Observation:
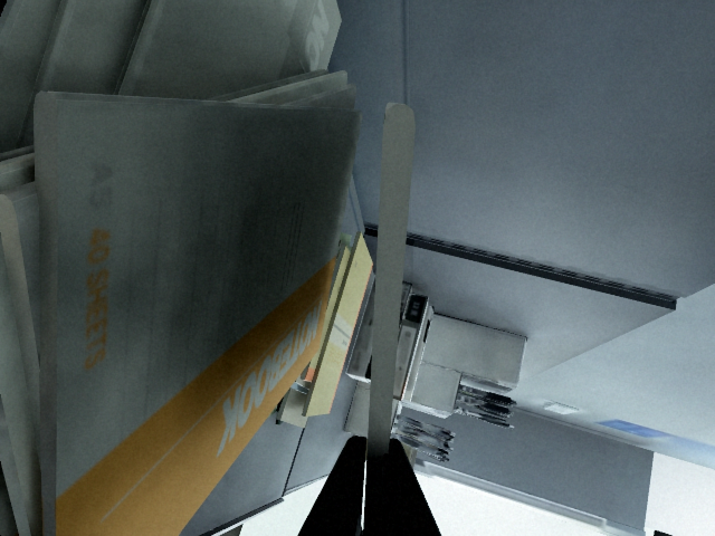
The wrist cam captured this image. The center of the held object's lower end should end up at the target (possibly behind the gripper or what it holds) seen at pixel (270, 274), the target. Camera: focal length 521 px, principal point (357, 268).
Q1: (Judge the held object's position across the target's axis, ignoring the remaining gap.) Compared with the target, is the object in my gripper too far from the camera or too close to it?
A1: It's too far from the camera.

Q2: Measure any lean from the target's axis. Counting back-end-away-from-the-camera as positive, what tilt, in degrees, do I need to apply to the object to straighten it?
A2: -7.4 degrees

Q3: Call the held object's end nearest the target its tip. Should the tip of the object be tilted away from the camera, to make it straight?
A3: Yes

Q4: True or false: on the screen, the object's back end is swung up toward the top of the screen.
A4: True

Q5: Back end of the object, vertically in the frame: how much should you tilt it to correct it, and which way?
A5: 11.9°, down

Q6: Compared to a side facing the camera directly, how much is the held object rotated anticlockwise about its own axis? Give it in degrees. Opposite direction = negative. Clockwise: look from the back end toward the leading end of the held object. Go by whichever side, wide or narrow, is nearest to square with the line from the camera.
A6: 21.5
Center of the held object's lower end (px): (375, 302)
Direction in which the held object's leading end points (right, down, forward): [-1.00, -0.05, 0.04]
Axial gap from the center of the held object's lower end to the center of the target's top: 39.4 mm
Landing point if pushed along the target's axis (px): (275, 275)
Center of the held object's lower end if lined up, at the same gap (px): (373, 301)
